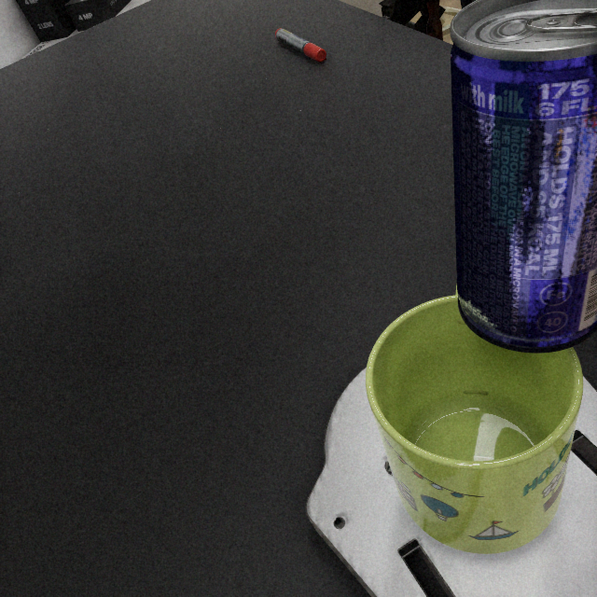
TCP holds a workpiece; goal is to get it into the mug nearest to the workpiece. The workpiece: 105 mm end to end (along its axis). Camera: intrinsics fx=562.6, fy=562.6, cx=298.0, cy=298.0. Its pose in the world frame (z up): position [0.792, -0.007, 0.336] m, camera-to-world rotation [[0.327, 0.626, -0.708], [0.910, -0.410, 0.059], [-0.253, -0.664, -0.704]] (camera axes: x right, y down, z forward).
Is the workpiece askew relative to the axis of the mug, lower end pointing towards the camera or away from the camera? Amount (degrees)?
5° towards

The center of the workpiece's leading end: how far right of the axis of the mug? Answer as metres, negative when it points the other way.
0.0229

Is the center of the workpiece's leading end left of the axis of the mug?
no

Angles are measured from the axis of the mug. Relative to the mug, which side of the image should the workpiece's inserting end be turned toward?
Right

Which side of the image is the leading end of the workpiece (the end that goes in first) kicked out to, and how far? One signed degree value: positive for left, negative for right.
2°

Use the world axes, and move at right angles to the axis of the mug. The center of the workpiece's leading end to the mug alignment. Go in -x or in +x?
-x

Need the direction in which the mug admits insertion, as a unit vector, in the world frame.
[0.00, 0.00, -1.00]

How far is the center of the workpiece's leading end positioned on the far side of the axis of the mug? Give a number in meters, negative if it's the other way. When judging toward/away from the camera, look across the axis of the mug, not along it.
0.0130

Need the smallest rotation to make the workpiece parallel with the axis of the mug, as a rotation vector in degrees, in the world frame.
[4, 3, 0]

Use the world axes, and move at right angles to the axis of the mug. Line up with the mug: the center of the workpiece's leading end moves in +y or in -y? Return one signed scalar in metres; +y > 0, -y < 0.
-0.0263

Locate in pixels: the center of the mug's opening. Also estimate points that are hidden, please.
(468, 370)

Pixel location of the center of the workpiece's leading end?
(528, 302)

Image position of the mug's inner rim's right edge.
(575, 373)

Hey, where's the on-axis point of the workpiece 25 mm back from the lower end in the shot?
(533, 250)

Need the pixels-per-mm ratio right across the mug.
2.5

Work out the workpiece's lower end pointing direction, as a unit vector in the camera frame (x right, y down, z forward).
[0.21, 0.73, 0.66]

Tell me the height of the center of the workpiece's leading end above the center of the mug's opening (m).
0.0275

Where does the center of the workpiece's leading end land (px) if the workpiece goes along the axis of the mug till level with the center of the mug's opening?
(526, 346)

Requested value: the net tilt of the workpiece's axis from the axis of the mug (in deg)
5
